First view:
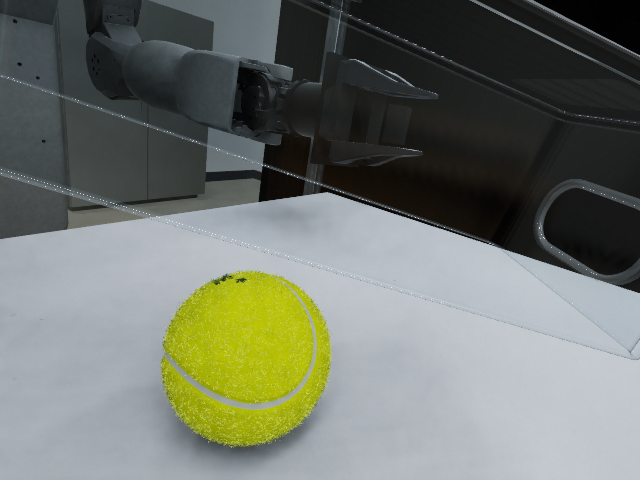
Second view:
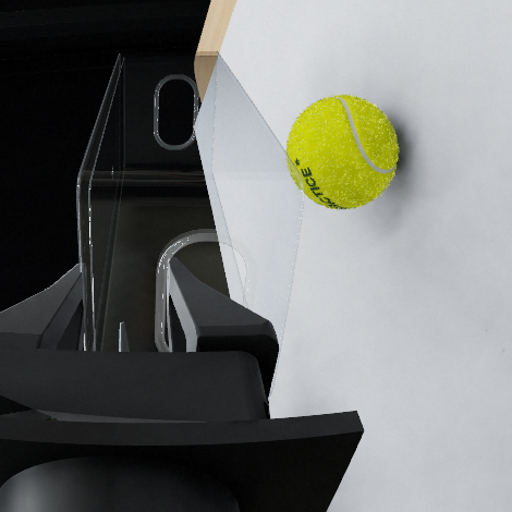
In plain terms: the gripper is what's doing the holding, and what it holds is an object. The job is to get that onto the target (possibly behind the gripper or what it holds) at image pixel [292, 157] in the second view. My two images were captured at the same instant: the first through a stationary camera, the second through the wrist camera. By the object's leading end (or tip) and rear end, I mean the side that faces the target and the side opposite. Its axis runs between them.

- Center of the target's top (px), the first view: (256, 282)
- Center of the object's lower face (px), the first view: (279, 200)
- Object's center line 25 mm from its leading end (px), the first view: (302, 136)
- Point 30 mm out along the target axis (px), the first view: (264, 205)
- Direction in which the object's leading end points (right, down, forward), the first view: [-0.35, 0.87, 0.34]
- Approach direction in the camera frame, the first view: [-0.16, 0.93, 0.34]
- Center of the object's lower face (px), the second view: (239, 174)
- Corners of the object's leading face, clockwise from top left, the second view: (217, 49), (307, 182), (270, 405), (211, 171)
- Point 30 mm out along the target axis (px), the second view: (242, 162)
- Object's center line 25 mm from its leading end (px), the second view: (194, 174)
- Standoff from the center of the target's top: 30 mm
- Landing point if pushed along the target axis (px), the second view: (288, 168)
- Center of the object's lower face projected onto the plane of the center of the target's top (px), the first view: (270, 273)
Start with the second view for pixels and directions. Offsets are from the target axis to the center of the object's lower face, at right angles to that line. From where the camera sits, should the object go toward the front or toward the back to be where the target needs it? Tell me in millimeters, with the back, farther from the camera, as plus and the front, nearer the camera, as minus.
-8 mm
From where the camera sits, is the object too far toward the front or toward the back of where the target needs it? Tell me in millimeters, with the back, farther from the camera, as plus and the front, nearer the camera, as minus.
+8 mm
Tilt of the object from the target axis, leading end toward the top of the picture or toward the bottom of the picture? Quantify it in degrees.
7° down
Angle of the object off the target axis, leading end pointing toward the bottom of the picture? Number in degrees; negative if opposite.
7
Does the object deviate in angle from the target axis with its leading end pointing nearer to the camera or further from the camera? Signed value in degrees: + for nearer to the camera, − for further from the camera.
9
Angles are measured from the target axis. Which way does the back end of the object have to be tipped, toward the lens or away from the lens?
Toward the lens
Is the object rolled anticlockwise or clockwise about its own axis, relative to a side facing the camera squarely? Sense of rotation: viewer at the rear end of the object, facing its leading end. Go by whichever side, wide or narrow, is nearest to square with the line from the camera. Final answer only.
Clockwise
